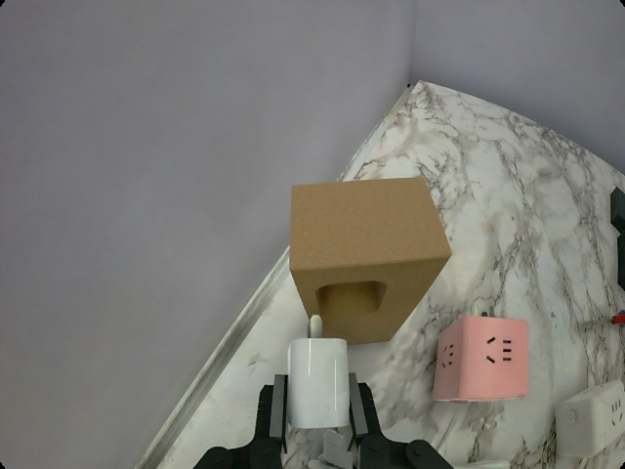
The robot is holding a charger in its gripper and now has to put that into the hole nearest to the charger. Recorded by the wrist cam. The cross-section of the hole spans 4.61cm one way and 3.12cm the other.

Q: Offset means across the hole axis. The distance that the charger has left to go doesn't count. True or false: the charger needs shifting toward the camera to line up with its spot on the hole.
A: True
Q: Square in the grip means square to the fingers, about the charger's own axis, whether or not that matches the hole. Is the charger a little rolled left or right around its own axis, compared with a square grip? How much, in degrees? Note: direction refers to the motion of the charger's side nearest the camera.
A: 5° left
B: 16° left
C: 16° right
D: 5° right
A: D
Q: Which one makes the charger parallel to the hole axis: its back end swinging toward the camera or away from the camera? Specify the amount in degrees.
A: 0°
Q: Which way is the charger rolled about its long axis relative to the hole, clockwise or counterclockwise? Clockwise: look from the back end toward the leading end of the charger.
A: Clockwise
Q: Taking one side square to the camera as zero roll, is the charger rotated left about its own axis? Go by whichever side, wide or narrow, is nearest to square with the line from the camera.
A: No
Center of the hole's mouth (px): (350, 302)
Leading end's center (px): (314, 318)
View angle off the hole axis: 70°
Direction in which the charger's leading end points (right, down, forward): [-0.02, -0.82, 0.58]
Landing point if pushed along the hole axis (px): (314, 318)
